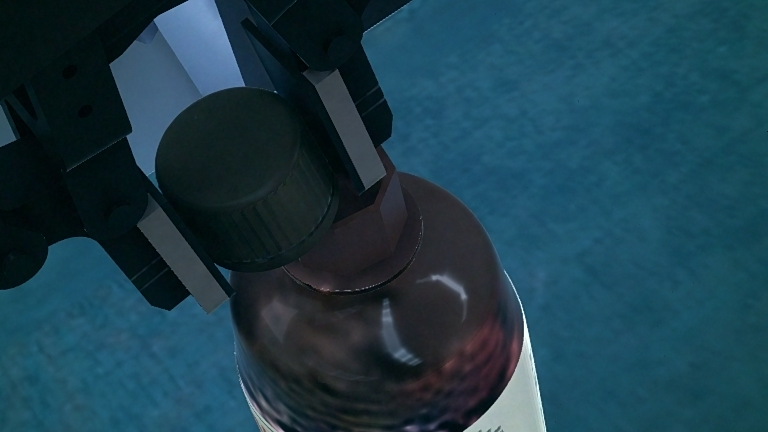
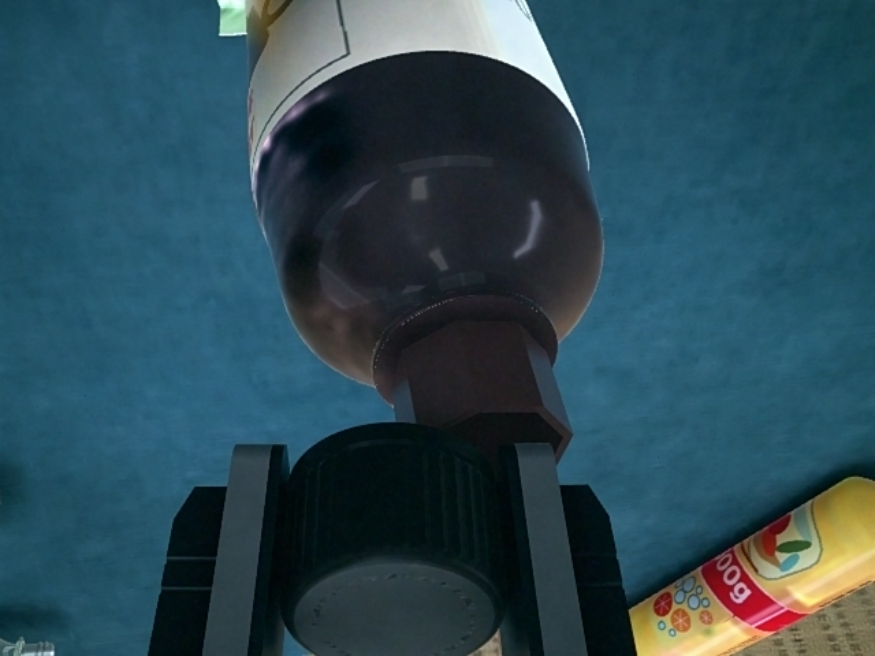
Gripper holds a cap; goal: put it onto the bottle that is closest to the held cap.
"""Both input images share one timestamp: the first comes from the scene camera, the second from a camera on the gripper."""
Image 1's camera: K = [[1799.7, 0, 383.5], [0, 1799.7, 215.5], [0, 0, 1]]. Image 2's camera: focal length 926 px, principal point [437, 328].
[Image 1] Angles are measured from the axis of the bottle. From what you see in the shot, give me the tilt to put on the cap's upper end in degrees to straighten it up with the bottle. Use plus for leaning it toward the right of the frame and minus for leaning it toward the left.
8°
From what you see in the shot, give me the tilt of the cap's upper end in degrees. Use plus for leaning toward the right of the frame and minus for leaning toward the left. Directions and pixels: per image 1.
-8°
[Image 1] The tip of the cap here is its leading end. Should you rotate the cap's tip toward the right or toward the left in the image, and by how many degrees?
Toward the left, 8°
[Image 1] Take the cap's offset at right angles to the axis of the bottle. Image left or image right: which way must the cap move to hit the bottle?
Image right
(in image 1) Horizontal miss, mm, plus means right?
-14.1 mm
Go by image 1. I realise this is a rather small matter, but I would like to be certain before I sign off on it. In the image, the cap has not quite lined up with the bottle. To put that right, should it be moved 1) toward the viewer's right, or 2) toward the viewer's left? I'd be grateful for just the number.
1
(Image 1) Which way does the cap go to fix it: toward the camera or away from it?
Away from the camera, 4.9 mm.
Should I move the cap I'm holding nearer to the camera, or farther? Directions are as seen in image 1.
I should move it farther.
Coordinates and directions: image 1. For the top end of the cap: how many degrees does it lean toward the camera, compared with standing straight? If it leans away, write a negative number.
-3°
